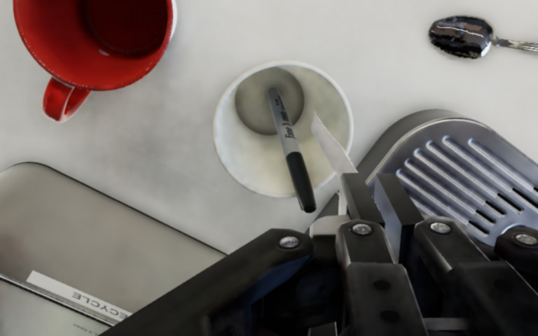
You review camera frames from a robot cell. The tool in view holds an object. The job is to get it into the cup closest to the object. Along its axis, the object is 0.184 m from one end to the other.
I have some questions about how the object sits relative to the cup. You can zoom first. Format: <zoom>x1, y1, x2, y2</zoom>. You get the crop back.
<zoom>160, 0, 450, 290</zoom>
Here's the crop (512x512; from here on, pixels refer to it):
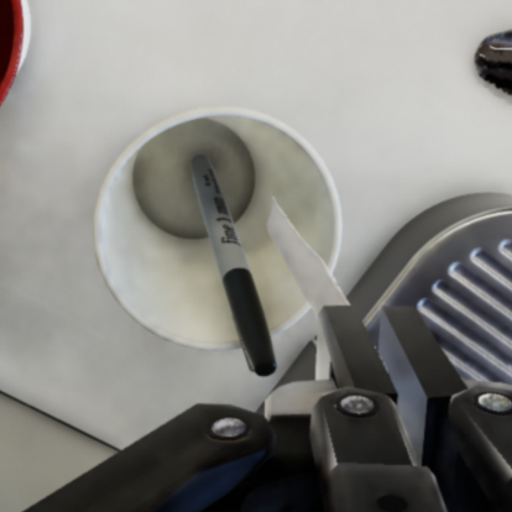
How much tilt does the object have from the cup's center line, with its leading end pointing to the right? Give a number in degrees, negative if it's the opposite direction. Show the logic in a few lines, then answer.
Leading end at (273, 217)
50 mm back along its center line: (290, 246)
If it were straight, that would be at (301, 251)
The difference has a component of 11.2 px to the left
At about 3.29 px/mm, that's 11.2 / 3.29 = 3.4 mm
Its tail end leans asin(3.4 / 50) = 4° that way, so its leading end points to the right
So: 4
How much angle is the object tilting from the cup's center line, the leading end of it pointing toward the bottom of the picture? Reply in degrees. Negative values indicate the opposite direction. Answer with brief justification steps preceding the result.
Leading end at (273, 217)
50 mm back along its center line: (290, 246)
If it were straight, that would be at (301, 251)
The difference has a component of 5.4 px toward the top of the picture
At about 3.24 px/mm, that's 5.4 / 3.24 = 1.7 mm
Its tail end leans asin(1.7 / 50) = 2° that way, so its leading end points toward the bottom of the picture
So: 2
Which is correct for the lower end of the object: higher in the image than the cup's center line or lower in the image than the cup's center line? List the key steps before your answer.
Leading end at (273, 217), cup at (219, 234)
Gap along the axis ≈ 0.9 mm
Pushed straight in, it lands at (272, 217)
Its miss has a component of 16.4 px toward the top of the picture
Scale that way ≈ 2.76 px/mm
Offset = 16.4 / 2.76 = 5.9 mm
So: higher
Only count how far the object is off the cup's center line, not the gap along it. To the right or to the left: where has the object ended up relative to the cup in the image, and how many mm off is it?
To the right, 19.1 mm
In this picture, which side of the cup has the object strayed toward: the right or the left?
It has strayed toward the right.
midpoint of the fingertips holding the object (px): (358, 357)
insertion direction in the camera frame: [-0.08, -0.29, 0.95]
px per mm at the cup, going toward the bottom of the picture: 2.8
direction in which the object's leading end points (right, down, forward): [-0.01, -0.26, 0.97]
